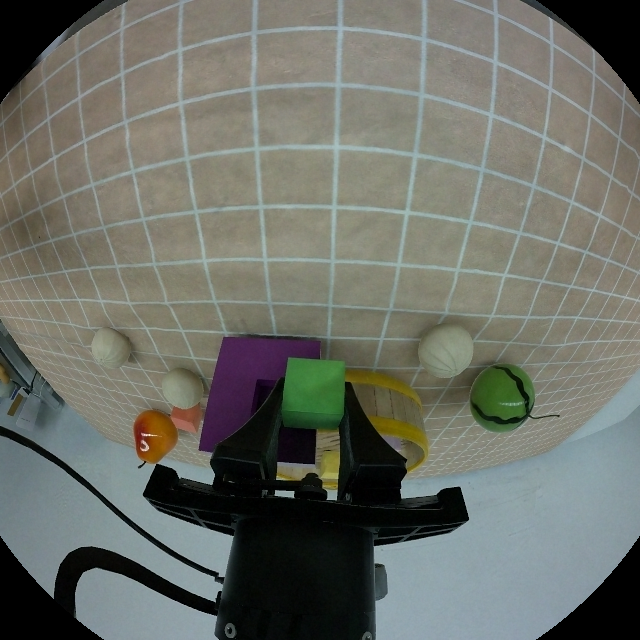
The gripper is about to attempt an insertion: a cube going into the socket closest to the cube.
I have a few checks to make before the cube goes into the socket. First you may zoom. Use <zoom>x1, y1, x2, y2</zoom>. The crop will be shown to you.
<zoom>170, 300, 410, 540</zoom>
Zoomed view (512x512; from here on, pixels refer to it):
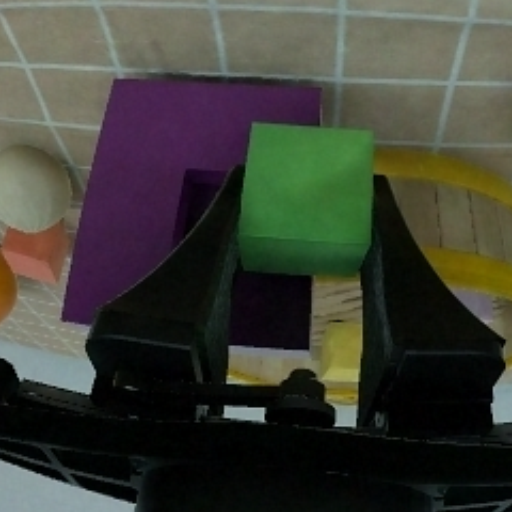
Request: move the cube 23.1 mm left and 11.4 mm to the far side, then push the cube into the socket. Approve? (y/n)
No. Tilt the cube's tail end 5 deg left, pivoting on its leading end. Then make that move, and slide it straight in.
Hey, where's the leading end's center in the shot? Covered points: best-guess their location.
(304, 225)
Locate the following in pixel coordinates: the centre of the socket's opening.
(228, 220)
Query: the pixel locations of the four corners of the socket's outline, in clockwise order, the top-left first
(182, 168), (287, 174), (280, 275), (168, 265)
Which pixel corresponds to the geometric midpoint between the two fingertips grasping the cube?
(307, 199)
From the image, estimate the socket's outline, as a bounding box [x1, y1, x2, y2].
[168, 168, 287, 275]
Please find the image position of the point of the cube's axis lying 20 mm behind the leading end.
(307, 200)
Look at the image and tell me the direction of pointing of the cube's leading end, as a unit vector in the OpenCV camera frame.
[-0.07, 0.63, 0.78]
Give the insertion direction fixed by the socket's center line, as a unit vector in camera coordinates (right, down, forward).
[0.00, 0.59, 0.81]
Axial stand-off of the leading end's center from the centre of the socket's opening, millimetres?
8.4 mm
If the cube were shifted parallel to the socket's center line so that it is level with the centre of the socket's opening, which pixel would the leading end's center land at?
(304, 232)
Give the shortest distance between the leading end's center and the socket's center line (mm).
25.8 mm
